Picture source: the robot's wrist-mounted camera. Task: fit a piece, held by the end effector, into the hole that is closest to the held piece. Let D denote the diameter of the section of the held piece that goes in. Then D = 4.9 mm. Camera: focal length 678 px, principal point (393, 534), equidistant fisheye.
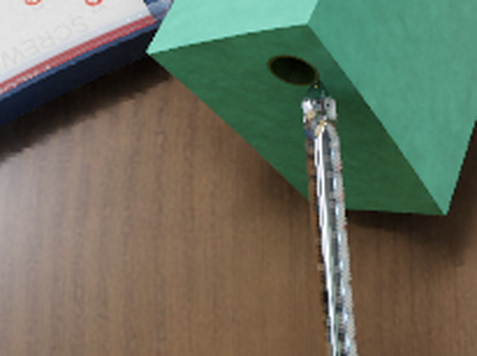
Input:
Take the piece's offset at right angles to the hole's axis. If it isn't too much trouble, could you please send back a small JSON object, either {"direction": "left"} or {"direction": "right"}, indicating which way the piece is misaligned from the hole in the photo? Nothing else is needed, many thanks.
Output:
{"direction": "right"}
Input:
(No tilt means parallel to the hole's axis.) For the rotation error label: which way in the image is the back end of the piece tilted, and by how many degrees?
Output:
Right, 23.6°
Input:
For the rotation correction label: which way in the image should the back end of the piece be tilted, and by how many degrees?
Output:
Left, 23.6°
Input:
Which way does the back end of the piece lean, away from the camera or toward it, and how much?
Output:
Away from the camera, 5.1 degrees.
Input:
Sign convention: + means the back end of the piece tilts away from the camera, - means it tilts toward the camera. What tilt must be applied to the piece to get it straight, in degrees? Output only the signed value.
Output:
-5.1
